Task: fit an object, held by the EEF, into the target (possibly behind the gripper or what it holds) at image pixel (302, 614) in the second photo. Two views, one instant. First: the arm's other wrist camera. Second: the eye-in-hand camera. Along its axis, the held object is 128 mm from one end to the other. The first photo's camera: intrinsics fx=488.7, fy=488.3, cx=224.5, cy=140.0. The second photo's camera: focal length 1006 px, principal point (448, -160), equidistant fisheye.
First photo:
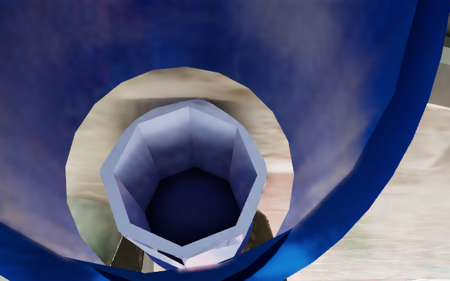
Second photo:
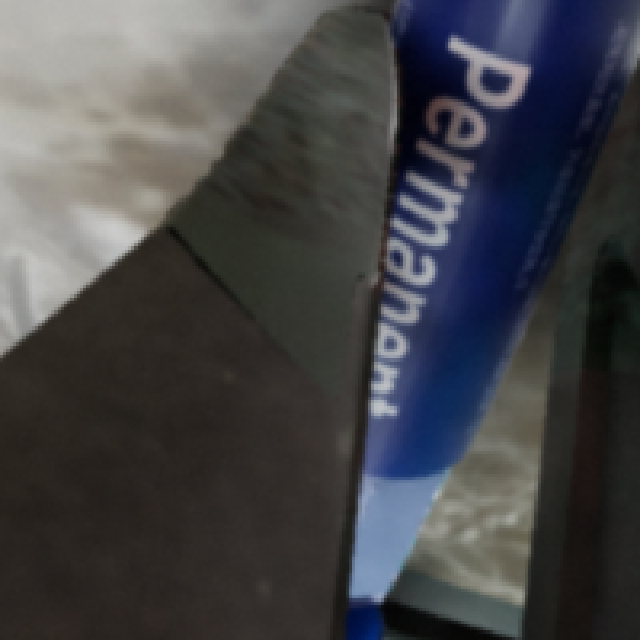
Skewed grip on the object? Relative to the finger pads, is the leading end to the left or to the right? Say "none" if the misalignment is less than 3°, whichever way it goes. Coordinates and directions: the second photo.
none

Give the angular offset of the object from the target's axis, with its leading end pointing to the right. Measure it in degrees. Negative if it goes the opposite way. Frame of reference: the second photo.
1.0

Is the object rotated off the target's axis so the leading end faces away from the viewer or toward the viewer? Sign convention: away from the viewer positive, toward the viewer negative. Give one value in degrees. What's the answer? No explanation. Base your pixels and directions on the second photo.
1.4

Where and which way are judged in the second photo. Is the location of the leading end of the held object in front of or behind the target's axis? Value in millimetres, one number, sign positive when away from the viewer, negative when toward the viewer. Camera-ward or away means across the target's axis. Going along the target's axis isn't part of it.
2

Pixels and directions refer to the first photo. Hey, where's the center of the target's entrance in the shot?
(180, 170)

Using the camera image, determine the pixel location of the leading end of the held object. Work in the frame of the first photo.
(184, 173)

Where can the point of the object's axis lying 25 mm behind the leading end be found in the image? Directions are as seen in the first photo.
(192, 211)

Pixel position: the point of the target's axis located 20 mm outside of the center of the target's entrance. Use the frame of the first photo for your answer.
(186, 206)

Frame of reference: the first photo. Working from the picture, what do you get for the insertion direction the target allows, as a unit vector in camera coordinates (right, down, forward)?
[0.05, -0.28, -0.96]

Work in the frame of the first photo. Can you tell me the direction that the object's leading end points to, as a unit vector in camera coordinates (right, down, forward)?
[0.03, -0.30, -0.95]

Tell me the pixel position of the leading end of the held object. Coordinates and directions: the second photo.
(327, 549)

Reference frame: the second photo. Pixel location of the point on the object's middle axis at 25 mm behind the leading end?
(376, 422)

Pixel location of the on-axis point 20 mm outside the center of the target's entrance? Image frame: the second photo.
(340, 529)

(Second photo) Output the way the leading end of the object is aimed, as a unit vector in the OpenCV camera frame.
[-0.27, 0.93, 0.24]

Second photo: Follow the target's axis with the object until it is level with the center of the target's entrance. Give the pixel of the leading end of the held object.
(305, 599)

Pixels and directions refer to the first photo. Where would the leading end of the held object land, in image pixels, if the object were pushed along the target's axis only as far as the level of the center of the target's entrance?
(180, 143)
